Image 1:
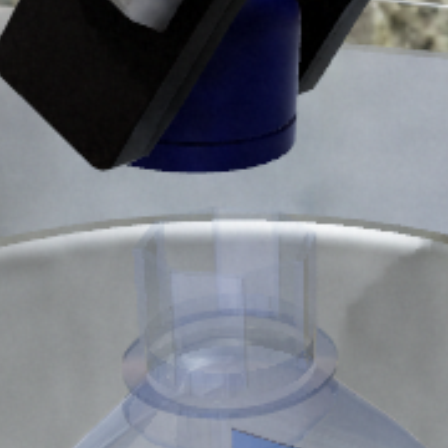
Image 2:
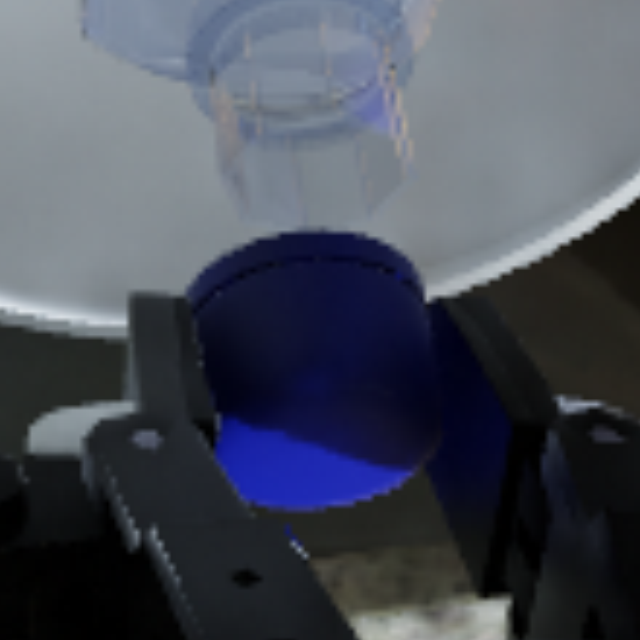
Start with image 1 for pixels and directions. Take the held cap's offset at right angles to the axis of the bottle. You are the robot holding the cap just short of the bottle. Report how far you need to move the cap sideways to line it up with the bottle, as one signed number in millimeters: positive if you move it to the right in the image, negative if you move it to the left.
+5.3 mm

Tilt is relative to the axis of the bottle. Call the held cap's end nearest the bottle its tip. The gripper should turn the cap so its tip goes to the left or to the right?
So the tip goes to the right.

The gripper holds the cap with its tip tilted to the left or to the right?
The tip is tilted to the left.

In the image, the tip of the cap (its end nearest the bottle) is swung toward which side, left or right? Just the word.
left

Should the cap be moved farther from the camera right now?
No

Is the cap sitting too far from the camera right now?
Yes
